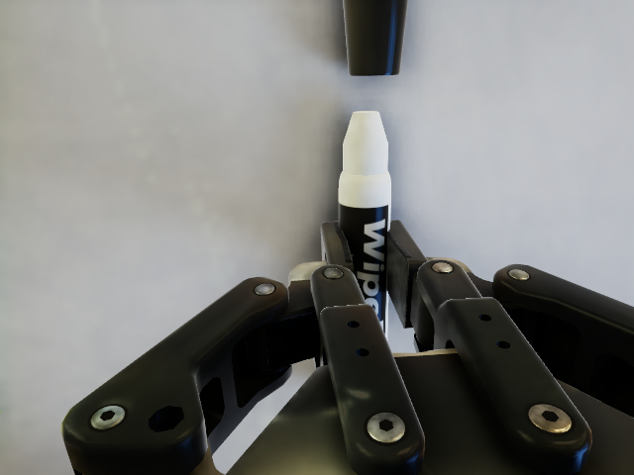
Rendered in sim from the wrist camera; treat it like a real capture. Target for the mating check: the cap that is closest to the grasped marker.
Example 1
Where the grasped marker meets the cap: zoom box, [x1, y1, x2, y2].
[260, 10, 520, 270]
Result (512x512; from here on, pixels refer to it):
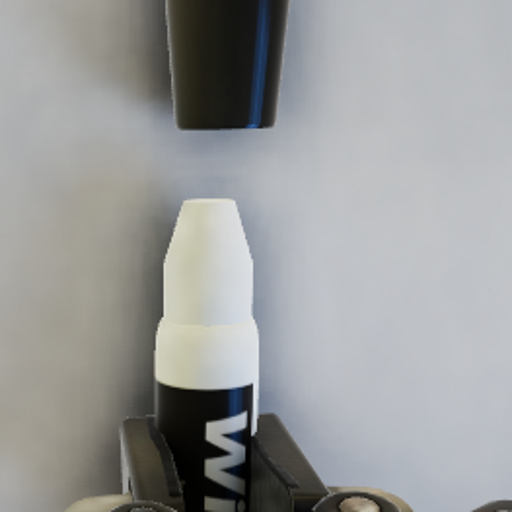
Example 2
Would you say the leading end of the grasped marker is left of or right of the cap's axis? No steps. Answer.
Left
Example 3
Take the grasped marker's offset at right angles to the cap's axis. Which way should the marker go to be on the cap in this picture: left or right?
right
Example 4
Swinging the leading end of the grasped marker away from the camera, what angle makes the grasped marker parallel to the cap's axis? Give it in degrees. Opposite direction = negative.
-2
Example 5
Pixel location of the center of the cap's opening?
x=225, y=125
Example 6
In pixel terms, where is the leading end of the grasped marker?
x=209, y=200
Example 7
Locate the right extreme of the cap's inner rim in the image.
x=273, y=124
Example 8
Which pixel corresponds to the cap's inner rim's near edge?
x=225, y=127
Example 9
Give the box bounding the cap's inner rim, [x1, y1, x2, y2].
[177, 124, 273, 127]
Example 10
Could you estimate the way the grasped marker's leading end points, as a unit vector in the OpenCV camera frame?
[-0.02, -0.95, -0.32]
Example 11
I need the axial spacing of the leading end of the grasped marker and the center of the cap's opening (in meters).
0.011 m
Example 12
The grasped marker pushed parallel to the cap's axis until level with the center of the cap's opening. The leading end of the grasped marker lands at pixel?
x=210, y=126
